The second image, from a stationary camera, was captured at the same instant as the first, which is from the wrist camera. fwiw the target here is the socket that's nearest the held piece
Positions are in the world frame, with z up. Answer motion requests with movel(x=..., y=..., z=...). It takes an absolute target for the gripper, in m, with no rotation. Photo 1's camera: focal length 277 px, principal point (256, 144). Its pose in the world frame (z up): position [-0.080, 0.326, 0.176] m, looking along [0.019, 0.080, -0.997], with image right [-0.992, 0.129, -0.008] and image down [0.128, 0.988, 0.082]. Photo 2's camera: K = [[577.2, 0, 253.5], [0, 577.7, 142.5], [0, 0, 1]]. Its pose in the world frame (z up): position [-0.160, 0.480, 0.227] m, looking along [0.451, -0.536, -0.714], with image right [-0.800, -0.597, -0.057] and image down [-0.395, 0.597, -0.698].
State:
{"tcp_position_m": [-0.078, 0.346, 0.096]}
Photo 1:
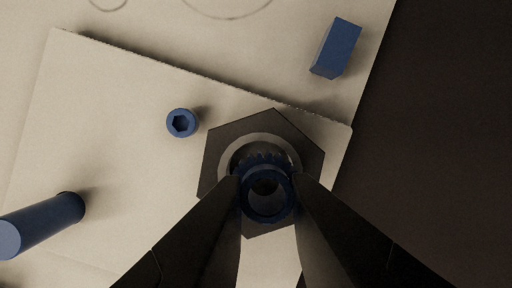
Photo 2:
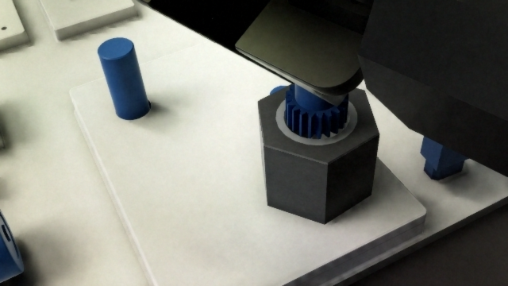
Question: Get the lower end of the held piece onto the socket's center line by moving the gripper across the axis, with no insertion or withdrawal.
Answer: movel(x=-0.077, y=0.344, z=0.096)
